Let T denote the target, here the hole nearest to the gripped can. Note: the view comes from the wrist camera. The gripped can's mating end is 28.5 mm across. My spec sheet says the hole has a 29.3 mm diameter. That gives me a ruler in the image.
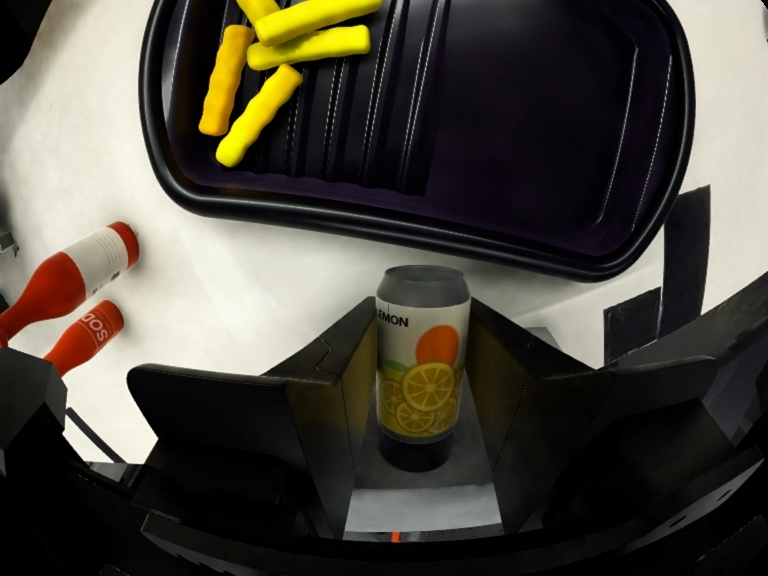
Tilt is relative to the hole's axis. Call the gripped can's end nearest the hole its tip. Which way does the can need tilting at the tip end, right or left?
Left

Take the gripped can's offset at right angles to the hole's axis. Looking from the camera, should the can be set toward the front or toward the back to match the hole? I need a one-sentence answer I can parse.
It should be set toward the front.

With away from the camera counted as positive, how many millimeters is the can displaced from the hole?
1.8 mm

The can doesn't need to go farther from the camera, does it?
No, it doesn't.

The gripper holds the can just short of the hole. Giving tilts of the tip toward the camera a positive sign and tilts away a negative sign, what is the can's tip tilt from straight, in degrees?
+12.4°
